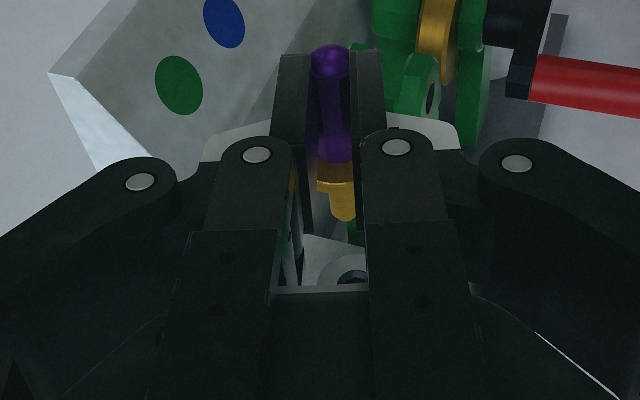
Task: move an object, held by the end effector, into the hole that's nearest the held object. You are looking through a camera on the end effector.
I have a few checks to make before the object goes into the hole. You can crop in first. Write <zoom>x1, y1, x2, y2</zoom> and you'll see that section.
<zoom>190, 100, 460, 370</zoom>
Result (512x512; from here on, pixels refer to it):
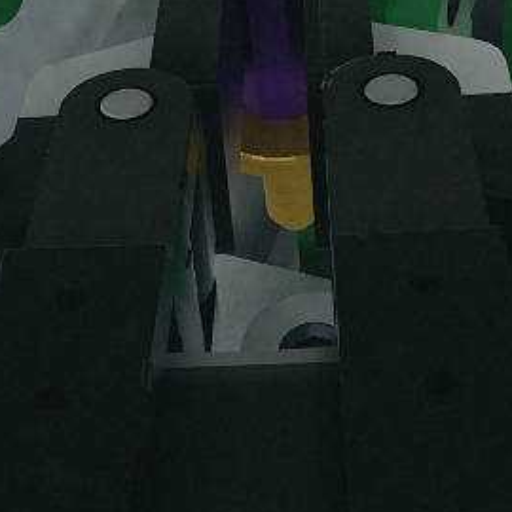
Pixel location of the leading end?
(295, 217)
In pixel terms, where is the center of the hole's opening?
(314, 352)
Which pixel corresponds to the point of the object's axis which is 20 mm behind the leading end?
(286, 127)
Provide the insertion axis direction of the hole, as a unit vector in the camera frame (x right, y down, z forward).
[0.10, 0.63, 0.77]
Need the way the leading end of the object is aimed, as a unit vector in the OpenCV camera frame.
[0.09, 0.61, 0.78]
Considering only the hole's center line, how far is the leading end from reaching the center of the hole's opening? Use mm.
43 mm
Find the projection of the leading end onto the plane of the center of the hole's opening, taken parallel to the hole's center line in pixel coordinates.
(313, 373)
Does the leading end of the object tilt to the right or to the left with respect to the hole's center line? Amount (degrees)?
1° left
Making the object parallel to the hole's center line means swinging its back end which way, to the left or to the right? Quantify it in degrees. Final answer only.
1° left
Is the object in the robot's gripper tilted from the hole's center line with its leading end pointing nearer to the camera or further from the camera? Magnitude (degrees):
1° further
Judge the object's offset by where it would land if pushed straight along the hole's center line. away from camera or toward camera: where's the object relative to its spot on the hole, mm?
toward camera, 4 mm
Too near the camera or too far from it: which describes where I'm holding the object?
Too near the camera.
